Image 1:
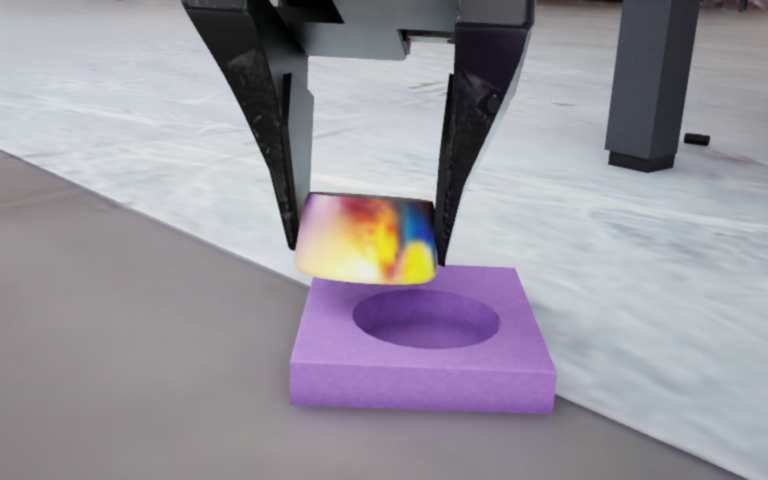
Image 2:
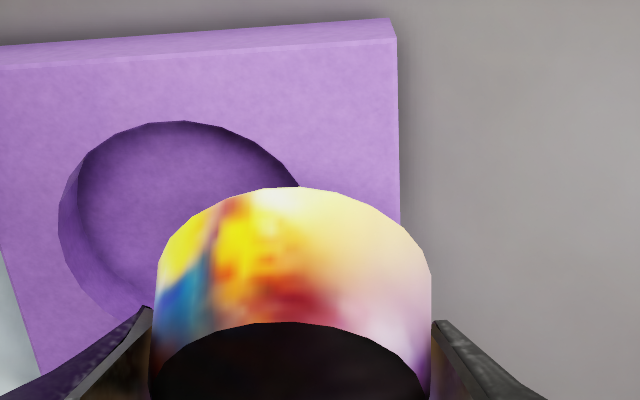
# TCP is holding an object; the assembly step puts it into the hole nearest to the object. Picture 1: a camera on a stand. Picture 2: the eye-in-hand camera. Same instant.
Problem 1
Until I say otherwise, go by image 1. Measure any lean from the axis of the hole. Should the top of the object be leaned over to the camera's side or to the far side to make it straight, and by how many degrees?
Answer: To the camera's side, 13 degrees.

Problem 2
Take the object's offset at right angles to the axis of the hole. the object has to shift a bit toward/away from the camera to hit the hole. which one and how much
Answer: toward, 2 mm

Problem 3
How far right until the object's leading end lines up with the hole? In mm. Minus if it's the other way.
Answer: 25

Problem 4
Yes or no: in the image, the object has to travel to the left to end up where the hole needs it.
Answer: No

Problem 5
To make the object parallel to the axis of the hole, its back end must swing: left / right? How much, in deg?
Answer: 1° left

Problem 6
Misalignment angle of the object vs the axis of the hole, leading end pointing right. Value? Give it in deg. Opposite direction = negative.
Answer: -1

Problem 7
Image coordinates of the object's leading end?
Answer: [365, 273]

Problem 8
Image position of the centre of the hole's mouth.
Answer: [426, 316]

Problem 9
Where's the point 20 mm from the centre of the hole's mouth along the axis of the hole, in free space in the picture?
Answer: [429, 268]

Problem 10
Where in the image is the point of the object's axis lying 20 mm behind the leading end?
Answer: [368, 222]

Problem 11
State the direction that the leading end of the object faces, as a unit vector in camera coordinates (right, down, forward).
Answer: [-0.07, 0.99, 0.09]

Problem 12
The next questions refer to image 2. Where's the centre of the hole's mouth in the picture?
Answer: [187, 240]

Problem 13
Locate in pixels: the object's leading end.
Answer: [294, 282]

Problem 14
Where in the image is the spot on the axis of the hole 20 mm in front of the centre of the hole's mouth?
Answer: [172, 291]

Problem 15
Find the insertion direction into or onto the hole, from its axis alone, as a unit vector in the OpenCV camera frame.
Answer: [-0.01, -0.47, 0.88]

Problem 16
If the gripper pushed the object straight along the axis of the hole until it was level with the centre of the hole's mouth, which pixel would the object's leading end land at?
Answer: [296, 243]

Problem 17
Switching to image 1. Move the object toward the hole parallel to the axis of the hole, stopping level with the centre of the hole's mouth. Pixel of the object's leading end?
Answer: [363, 311]
